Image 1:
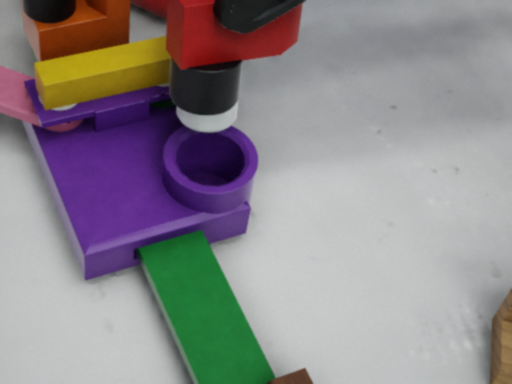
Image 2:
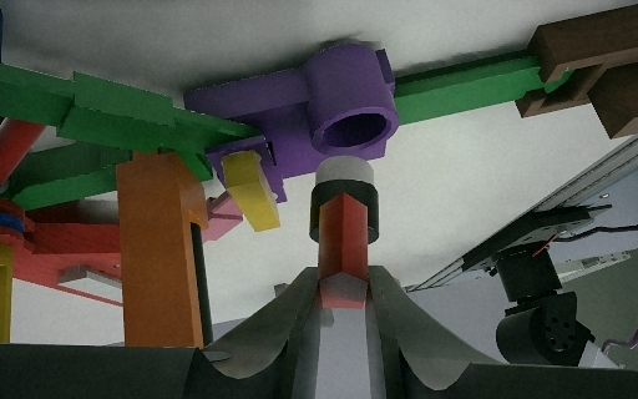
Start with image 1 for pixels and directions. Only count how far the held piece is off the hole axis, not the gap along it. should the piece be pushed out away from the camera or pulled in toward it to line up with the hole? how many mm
pulled in toward the camera, 6.2 mm
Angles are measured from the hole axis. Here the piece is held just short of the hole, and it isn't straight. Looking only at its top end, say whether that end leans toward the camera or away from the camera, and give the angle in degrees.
Away from the camera, 14.0°
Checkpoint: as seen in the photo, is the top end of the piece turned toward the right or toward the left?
left
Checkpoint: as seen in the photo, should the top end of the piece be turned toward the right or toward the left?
right
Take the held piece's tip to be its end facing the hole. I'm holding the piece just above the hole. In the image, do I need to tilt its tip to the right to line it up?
No
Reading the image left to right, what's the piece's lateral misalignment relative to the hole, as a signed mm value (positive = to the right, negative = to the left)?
-3.3 mm
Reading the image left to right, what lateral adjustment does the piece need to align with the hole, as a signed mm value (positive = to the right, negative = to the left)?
+3.3 mm
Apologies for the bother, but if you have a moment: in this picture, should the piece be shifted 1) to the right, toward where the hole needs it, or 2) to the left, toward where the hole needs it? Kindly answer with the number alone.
1
